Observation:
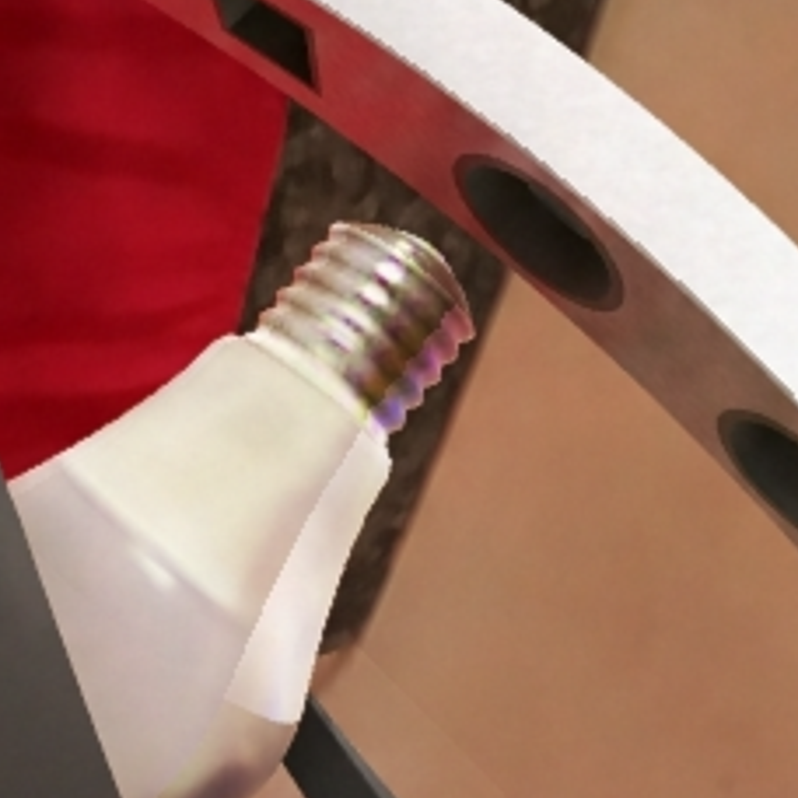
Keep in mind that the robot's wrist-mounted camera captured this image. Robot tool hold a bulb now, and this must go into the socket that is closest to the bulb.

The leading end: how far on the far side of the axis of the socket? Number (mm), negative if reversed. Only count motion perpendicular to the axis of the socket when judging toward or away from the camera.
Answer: -1.8

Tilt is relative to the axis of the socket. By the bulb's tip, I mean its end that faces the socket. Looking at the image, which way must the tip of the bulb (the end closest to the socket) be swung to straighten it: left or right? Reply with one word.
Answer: right

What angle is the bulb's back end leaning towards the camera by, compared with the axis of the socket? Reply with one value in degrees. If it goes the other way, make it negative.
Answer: 0

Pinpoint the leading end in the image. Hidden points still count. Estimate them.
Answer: [425, 252]

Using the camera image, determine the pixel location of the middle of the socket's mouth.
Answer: [536, 234]

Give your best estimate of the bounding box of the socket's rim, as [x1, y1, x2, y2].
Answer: [465, 166, 610, 300]

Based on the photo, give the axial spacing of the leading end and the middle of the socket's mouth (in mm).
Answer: 14.9

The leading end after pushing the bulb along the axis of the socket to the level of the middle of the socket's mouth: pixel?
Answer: [488, 184]

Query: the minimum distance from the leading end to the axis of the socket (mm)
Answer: 10.6
